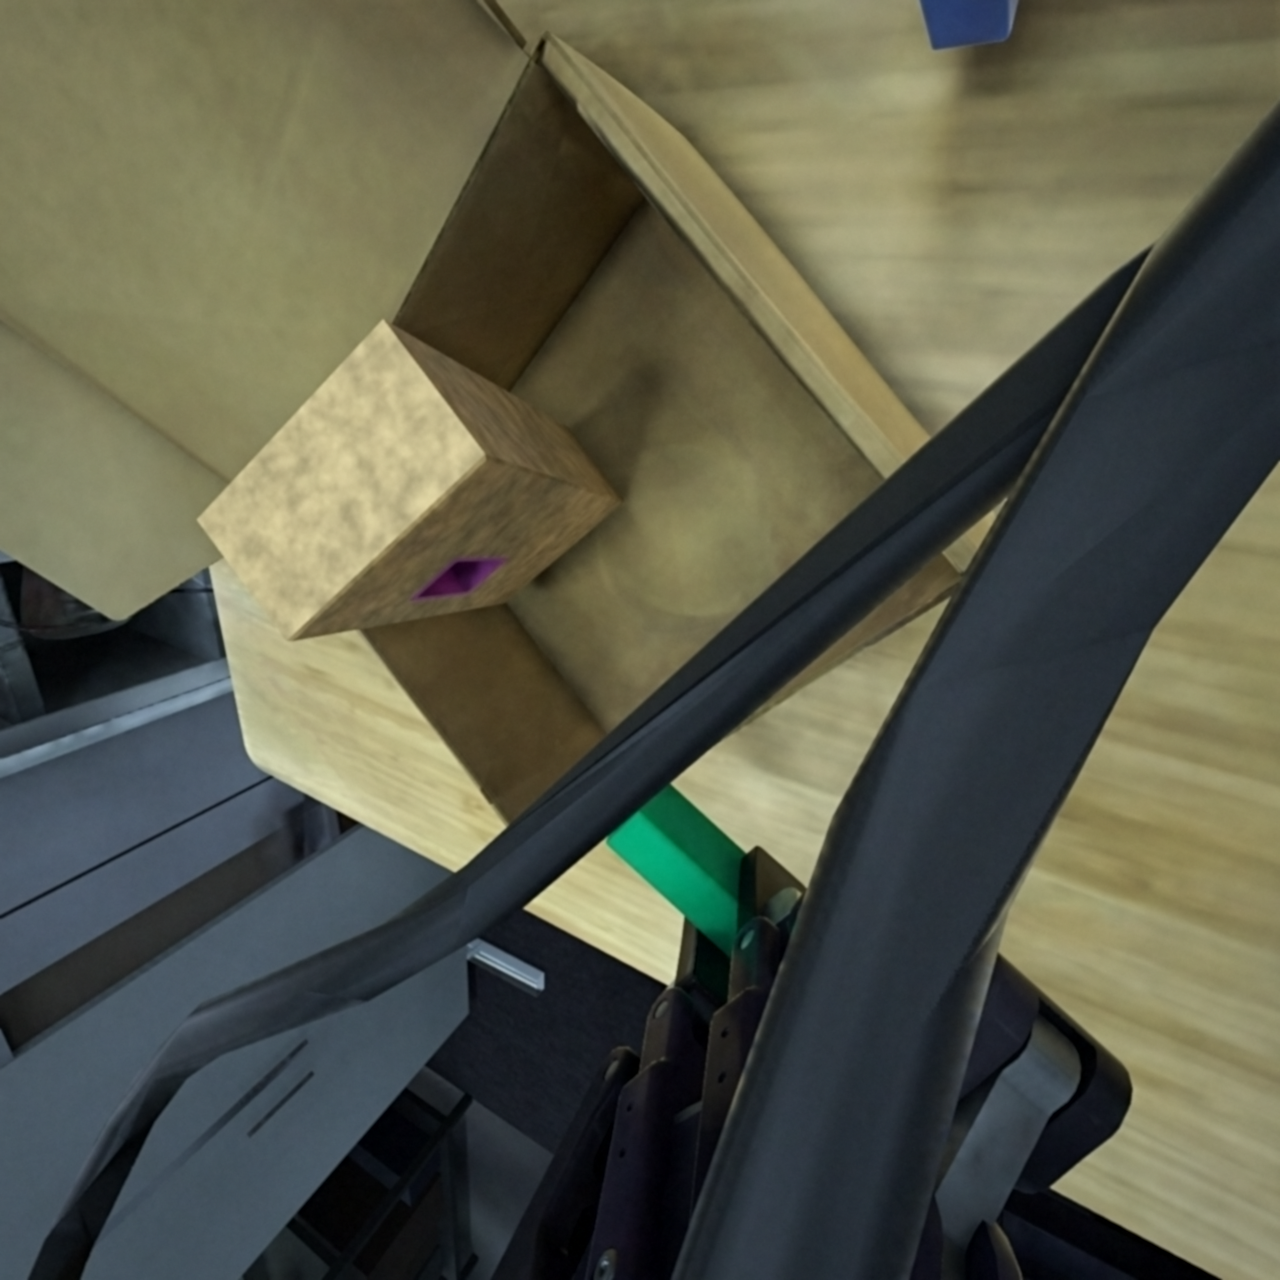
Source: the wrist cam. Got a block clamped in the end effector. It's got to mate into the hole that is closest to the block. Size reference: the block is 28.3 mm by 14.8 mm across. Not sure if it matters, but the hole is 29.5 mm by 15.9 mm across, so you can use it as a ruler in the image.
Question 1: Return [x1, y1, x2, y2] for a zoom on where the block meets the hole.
[230, 350, 880, 1000]
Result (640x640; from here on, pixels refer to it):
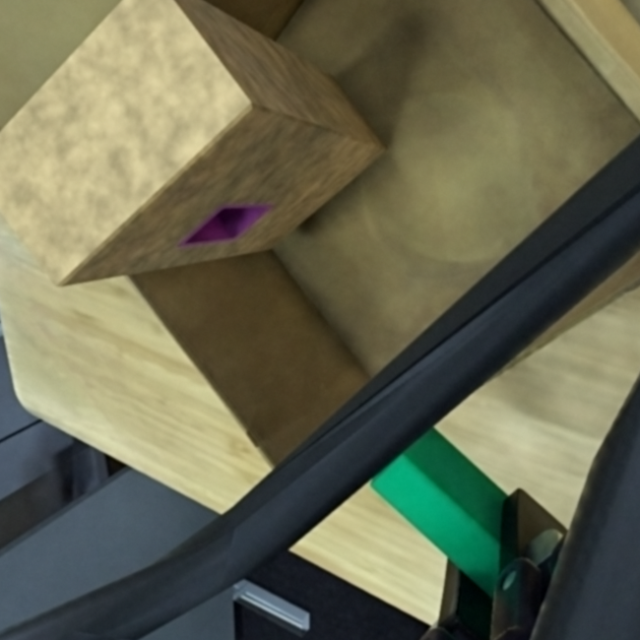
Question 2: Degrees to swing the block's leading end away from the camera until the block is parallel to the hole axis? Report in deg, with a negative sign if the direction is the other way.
0
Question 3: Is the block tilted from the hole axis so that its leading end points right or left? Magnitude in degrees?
Left, 10°
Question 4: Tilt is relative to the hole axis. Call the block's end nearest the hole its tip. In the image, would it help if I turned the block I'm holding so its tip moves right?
Yes
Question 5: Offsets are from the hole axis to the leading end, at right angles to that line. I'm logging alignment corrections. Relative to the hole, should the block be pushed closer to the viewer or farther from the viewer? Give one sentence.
It should be pushed closer to the viewer.
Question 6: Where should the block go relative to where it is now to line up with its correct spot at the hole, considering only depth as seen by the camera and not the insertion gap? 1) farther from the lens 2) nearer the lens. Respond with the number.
2
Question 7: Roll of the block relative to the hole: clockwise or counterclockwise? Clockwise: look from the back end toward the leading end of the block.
Counterclockwise
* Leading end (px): (394, 446)
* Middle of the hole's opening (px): (229, 224)
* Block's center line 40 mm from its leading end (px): (492, 536)
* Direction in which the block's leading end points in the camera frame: [-0.74, -0.68, -0.01]
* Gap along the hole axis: 82.6 mm
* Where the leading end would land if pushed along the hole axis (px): (231, 228)
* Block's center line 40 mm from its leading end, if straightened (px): (475, 554)
